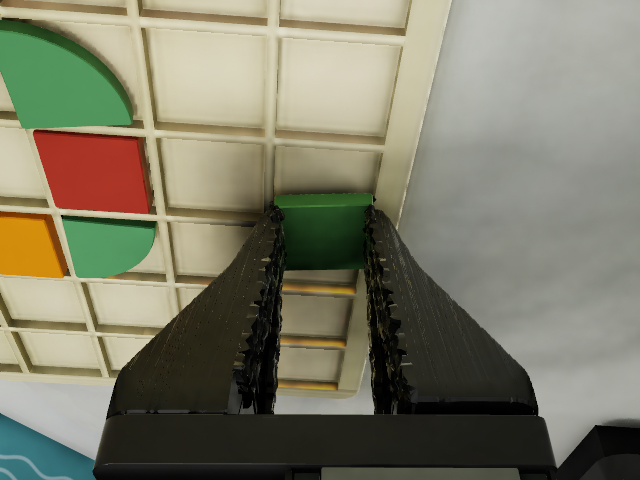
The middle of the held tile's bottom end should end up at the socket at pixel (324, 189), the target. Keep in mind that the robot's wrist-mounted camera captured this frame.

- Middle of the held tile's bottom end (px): [324, 227]
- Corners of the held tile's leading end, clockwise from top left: [274, 194], [372, 192], [370, 257], [282, 259]
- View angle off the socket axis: 42°
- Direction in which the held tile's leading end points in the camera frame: [0.00, -0.73, 0.68]
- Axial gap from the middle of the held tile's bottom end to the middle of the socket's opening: 1 mm
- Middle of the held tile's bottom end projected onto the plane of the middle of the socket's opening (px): [324, 223]
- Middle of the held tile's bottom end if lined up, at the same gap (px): [324, 193]
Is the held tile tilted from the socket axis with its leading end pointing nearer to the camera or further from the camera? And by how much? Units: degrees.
0°
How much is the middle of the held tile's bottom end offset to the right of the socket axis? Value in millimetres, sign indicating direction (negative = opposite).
0
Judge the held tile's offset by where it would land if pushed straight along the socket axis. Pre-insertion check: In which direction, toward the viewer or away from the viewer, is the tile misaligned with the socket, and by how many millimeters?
Away from the viewer, 13 mm
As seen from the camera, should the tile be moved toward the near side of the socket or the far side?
near
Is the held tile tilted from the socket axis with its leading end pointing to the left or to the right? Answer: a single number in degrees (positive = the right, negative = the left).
-1
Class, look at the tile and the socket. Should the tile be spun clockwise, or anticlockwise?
clockwise
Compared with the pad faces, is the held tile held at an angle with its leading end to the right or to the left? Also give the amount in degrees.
0°
